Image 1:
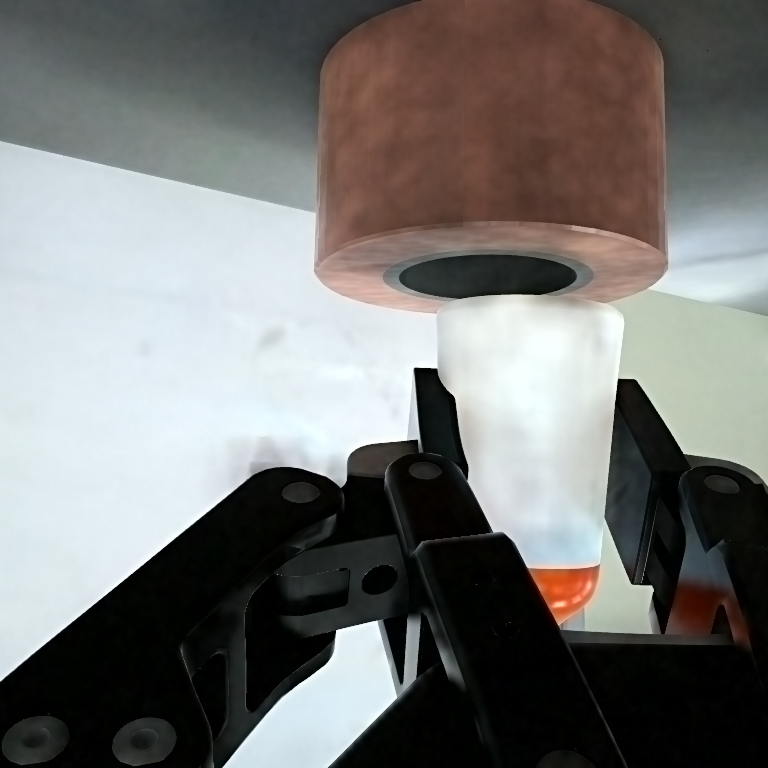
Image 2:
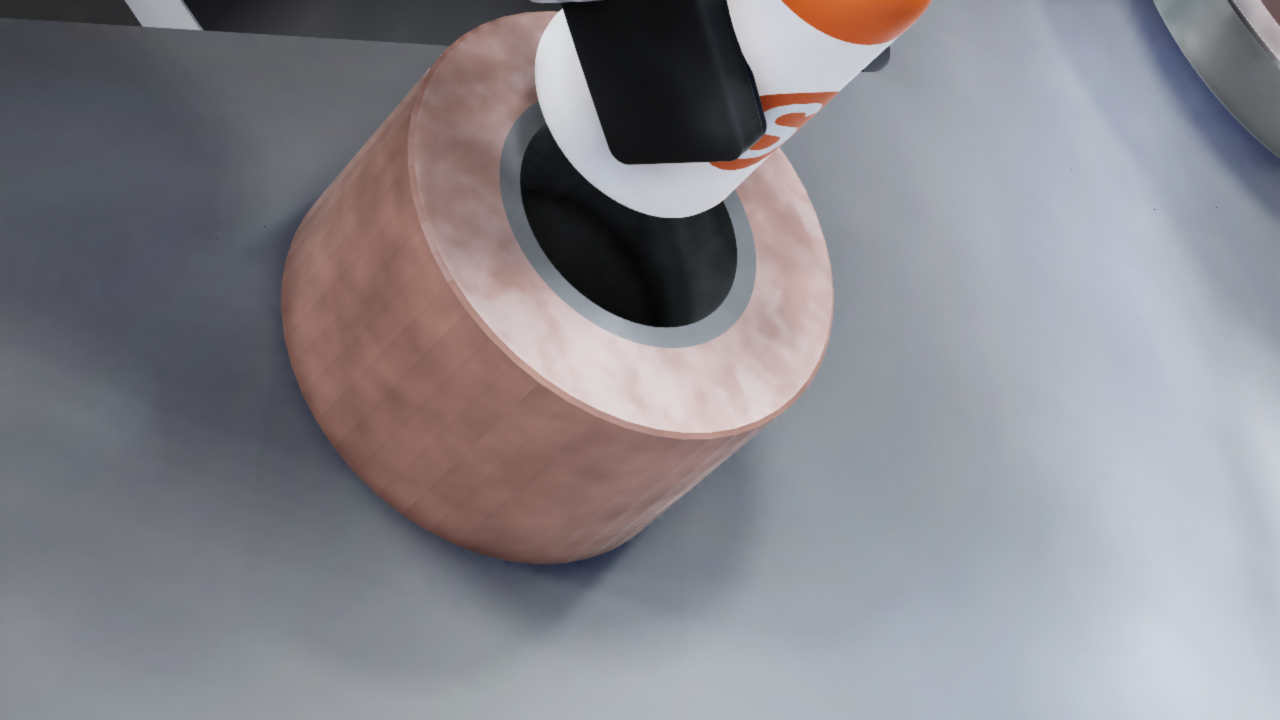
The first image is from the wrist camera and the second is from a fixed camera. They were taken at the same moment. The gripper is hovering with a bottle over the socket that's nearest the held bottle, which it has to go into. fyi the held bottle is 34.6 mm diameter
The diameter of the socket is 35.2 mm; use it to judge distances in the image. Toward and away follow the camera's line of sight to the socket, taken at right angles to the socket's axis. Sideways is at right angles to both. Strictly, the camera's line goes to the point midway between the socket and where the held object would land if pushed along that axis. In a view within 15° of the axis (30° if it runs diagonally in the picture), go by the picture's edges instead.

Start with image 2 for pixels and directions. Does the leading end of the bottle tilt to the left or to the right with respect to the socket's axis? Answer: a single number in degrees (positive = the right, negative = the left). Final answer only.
-4
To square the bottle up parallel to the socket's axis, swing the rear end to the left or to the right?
Left
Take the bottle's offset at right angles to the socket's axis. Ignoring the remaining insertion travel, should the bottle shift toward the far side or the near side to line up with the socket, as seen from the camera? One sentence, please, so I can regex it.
It should shift toward the near side.
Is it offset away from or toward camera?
Away
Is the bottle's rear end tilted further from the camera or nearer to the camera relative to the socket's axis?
Nearer
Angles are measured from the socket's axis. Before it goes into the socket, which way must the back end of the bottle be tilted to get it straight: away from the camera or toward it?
The back end must be tilted 2° away from the camera.
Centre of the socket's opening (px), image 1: (486, 279)
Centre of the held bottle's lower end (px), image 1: (528, 308)
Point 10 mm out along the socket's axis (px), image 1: (486, 328)
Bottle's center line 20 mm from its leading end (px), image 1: (524, 414)
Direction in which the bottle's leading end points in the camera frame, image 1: [0.05, -1.00, 0.06]
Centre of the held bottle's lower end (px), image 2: (634, 111)
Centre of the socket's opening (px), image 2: (630, 216)
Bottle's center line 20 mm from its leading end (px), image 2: (715, 42)
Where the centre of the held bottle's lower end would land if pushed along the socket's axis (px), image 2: (605, 142)
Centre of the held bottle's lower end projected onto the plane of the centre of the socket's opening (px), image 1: (528, 266)
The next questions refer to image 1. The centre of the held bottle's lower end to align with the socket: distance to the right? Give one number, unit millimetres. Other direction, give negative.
-8.1
